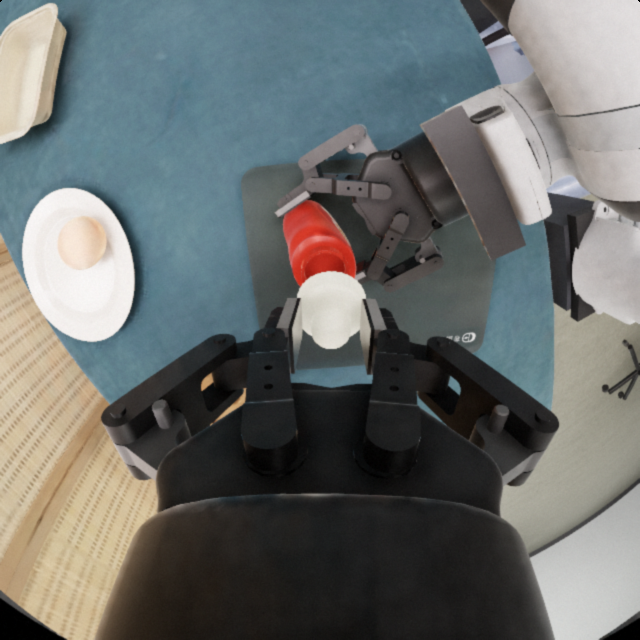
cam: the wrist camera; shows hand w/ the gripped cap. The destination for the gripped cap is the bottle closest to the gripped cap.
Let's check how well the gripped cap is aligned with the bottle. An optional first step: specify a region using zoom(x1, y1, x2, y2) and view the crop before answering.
zoom(250, 200, 400, 350)
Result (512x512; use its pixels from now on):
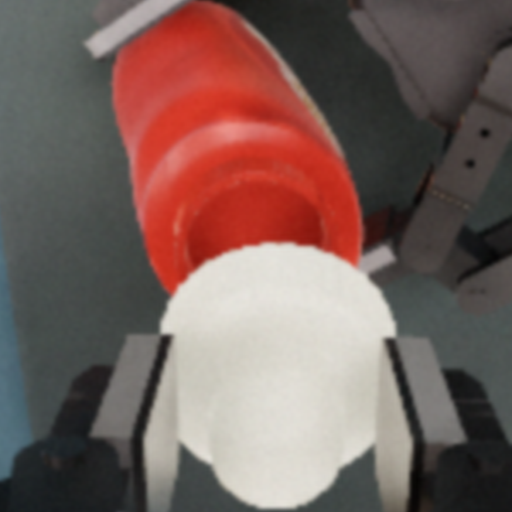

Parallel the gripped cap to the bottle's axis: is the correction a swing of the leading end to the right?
No

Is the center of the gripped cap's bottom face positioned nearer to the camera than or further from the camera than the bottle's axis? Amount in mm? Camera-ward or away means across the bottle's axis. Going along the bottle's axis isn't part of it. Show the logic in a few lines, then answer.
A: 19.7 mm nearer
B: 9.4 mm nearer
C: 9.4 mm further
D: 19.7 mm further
Leading end at [277, 344], bottle at [257, 251]
Gap along the axis ≈ 21.9 mm
Pushed straight on, it lands at [268, 299]
Its miss has a component of 49.1 px further from the camera
Scale that way ≈ 5.22 px/mm
Offset = 49.1 / 5.22 = 9.4 mm
Final answer: C

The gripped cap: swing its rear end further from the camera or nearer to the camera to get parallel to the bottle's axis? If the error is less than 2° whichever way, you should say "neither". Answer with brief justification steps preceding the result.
If it were straight, the gripped cap would be seen about 23° from end-on
It's seen about 35° from end-on
Its rear end leans 35 - 23 = 12° further from the camera, so its leading end points nearer to the camera
Final answer: Nearer

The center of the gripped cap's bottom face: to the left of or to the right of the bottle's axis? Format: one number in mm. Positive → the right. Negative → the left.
+0.1

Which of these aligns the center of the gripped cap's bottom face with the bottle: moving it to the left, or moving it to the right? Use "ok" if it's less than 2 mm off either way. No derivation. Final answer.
ok
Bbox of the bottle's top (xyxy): [174, 170, 340, 329]
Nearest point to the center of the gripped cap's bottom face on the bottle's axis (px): [266, 291]
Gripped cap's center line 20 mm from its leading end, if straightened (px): [288, 395]
